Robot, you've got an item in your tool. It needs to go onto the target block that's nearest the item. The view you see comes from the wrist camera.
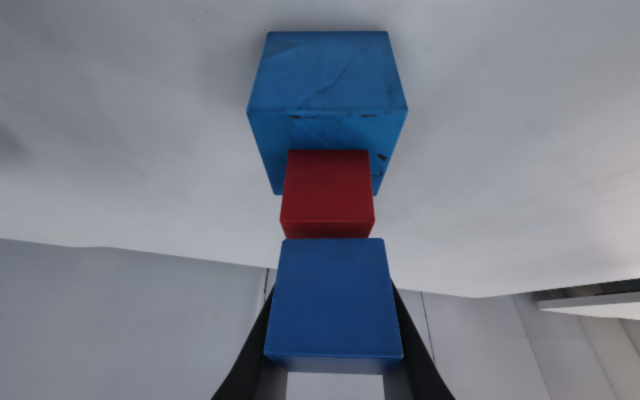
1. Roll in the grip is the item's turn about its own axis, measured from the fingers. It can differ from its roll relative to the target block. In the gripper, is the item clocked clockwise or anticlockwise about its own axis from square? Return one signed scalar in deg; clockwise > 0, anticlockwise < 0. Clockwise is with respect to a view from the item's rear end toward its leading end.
-1

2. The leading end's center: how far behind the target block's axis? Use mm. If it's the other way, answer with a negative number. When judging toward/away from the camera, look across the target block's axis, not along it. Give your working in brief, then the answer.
Leading end at (333, 261), target block at (326, 240)
Gap along the axis ≈ 7.3 mm
Pushed straight on, it lands at (333, 240)
Its miss has a component of 0.2 px away from the viewer
Scale that way ≈ 1.03 px/mm
Offset = 0.2 / 1.03 = 0.2 mm
Answer: 0.2

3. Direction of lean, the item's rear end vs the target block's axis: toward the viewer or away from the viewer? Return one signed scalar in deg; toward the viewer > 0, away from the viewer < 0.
12
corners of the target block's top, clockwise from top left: (278, 221), (376, 222), (361, 254), (290, 252)
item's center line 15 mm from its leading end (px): (333, 308)
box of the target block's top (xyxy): [278, 221, 376, 254]
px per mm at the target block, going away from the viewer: 1.0
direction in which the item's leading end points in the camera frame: [0.03, -0.74, 0.67]
